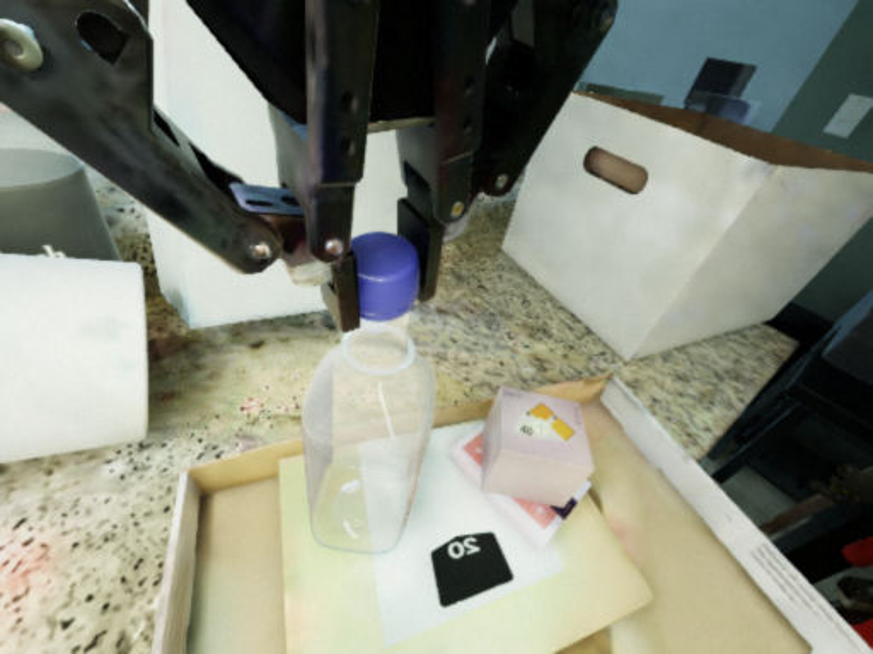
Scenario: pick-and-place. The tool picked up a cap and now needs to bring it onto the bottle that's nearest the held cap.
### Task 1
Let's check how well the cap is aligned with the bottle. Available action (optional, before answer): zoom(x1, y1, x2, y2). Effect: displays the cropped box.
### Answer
zoom(290, 200, 470, 380)
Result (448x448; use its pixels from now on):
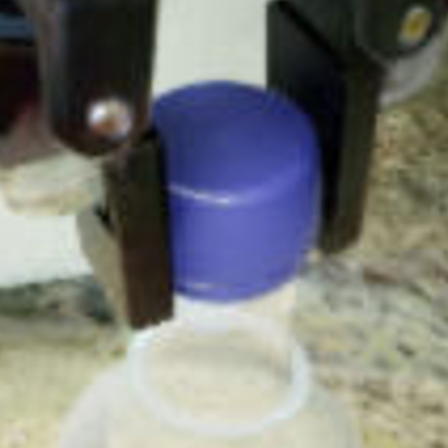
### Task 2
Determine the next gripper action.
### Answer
Swing the cap's rear end 6 degrees to the right and 10 degrees away from the viewer, pivoting on its leading end. Move the cap 1 mm to the right and 1 mm toward the viewer. Then slide it straight on.
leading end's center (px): x=224, y=240
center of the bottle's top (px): x=228, y=286
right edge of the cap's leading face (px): x=314, y=243
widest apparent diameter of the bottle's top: 139 px
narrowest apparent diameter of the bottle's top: 85 px
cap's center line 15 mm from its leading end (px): x=221, y=168
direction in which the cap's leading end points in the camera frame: [-0.08, 0.65, 0.75]
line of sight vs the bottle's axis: 52 degrees
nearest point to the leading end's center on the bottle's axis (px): x=232, y=245
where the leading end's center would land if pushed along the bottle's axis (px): x=221, y=281
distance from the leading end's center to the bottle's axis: 2 mm
